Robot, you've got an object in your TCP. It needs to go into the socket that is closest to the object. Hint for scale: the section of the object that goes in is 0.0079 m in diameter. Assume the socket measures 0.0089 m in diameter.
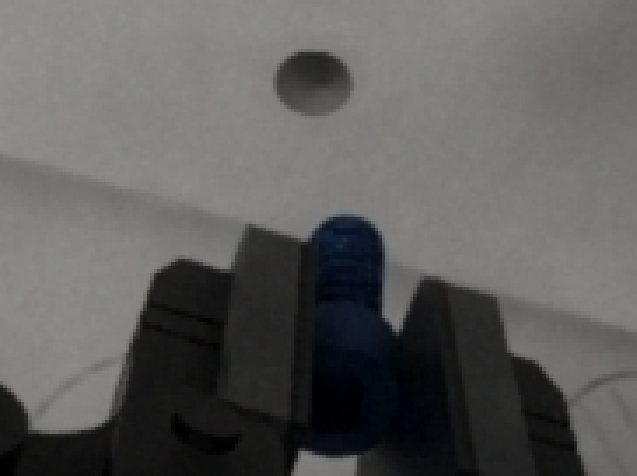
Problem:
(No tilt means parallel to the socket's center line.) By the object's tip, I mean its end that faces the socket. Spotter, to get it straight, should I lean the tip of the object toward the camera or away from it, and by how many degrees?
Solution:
Toward the camera, 7.8°

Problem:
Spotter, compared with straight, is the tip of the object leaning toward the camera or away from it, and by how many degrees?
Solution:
Away from the camera, 7.8°

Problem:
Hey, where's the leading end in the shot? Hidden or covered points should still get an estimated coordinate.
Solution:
[346, 247]

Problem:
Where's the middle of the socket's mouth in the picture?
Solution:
[313, 84]

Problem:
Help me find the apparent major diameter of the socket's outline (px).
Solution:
76 px

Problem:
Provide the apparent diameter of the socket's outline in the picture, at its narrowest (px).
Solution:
63 px

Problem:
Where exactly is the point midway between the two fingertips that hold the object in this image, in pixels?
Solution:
[337, 383]

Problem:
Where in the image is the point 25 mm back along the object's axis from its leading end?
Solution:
[335, 386]

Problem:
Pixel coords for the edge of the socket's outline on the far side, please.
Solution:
[311, 116]

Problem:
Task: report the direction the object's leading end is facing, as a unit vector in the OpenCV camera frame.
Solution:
[0.04, -0.41, 0.91]

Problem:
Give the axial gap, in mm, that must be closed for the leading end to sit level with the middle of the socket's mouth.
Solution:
31 mm

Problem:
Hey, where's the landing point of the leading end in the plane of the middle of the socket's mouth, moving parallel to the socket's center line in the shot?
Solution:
[357, 83]

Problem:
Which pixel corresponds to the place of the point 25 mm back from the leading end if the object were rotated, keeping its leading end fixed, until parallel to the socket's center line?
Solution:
[335, 415]

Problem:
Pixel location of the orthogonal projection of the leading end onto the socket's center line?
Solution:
[296, 248]
